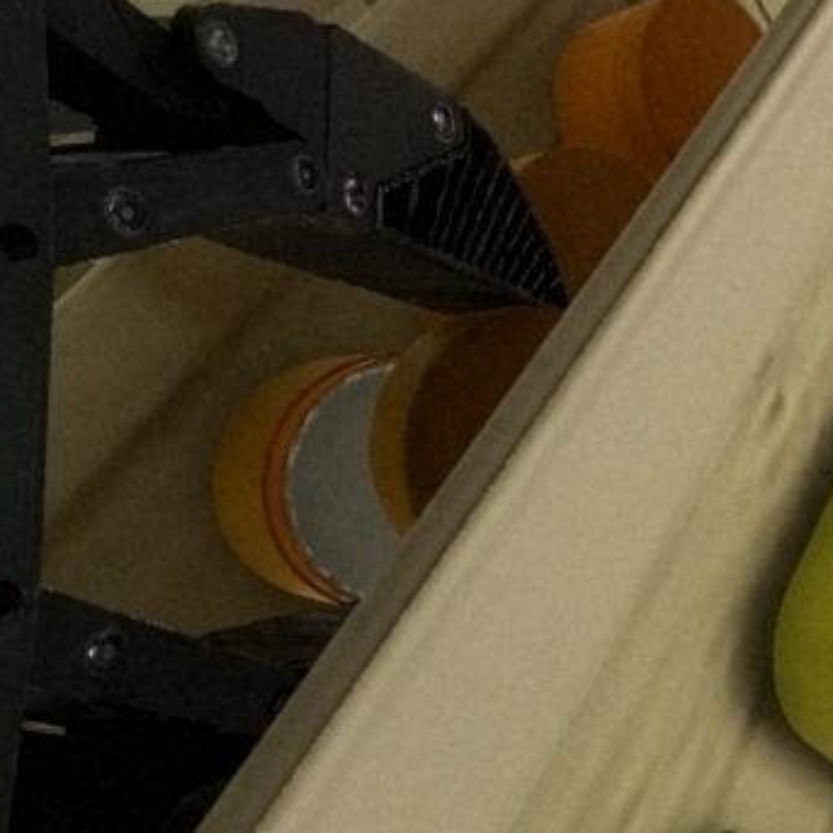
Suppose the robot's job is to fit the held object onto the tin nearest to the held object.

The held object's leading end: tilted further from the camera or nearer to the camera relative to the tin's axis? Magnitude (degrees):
0°
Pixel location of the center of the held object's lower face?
(508, 447)
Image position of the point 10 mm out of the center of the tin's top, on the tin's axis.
(453, 485)
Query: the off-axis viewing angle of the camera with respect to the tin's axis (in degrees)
29°
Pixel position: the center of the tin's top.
(424, 483)
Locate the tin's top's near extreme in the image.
(282, 479)
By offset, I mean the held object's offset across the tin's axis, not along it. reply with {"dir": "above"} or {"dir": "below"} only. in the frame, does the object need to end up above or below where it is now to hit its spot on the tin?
{"dir": "below"}
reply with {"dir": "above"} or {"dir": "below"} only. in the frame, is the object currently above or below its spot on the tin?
{"dir": "above"}
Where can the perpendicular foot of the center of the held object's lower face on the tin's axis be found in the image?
(476, 487)
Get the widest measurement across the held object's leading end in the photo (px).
275 px
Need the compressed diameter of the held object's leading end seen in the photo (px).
249 px
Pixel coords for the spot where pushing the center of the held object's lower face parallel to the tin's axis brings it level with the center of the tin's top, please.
(456, 445)
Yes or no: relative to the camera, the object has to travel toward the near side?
Yes
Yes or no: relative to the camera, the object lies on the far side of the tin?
Yes
